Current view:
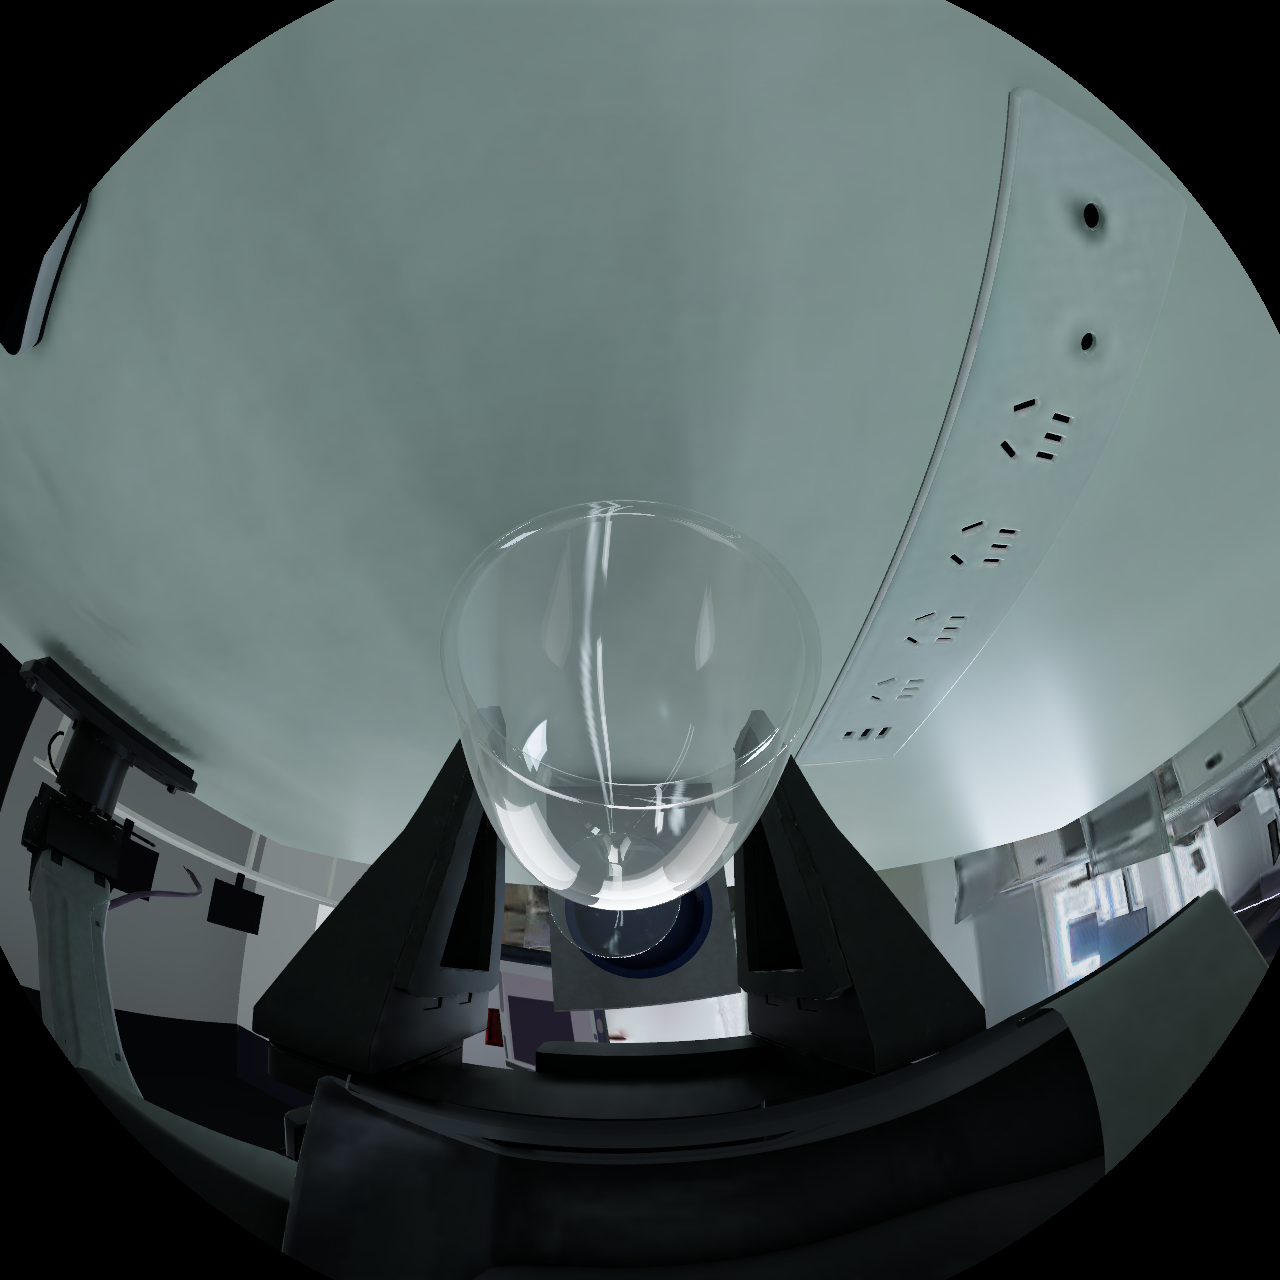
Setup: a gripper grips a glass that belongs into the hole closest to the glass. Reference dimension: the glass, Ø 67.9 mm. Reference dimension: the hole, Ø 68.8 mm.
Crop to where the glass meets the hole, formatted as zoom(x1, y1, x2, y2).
zoom(460, 570, 940, 1050)
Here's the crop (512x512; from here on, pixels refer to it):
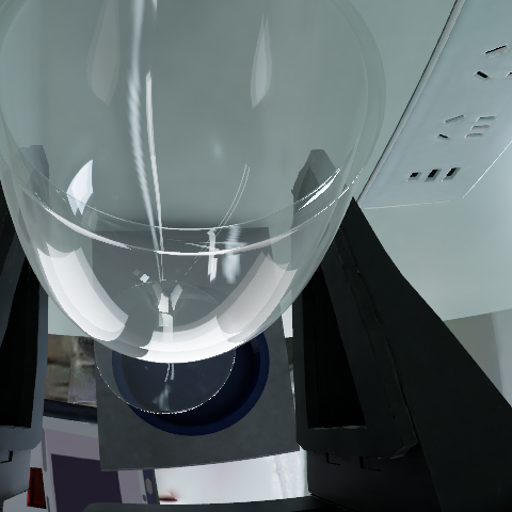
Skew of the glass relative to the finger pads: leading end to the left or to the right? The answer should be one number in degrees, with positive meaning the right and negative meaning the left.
0
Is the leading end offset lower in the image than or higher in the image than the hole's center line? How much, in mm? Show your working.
Leading end at [165, 346], hole at [192, 359]
Gap along the axis ≈ 4.0 mm
Pushed straight in, it lands at [164, 347]
Its miss has a component of 11.3 px toward the top of the picture
Scale that way ≈ 1.94 px/mm
Offset = 11.3 / 1.94 = 5.8 mm
Answer: higher, 5.8 mm
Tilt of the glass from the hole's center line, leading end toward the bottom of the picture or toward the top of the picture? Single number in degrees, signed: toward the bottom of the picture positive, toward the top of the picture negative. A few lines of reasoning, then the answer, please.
Leading end at [165, 346]
50 mm back along its center line: [166, 327]
If it were straight, that would be at [179, 330]
The difference has a component of 3.4 px toward the top of the picture
At about 2.41 px/mm, that's 3.4 / 2.41 = 1.4 mm
Its tail end leans asin(1.4 / 50) = 2° that way, so its leading end points toward the bottom of the picture
Answer: +2
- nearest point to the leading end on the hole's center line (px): [193, 358]
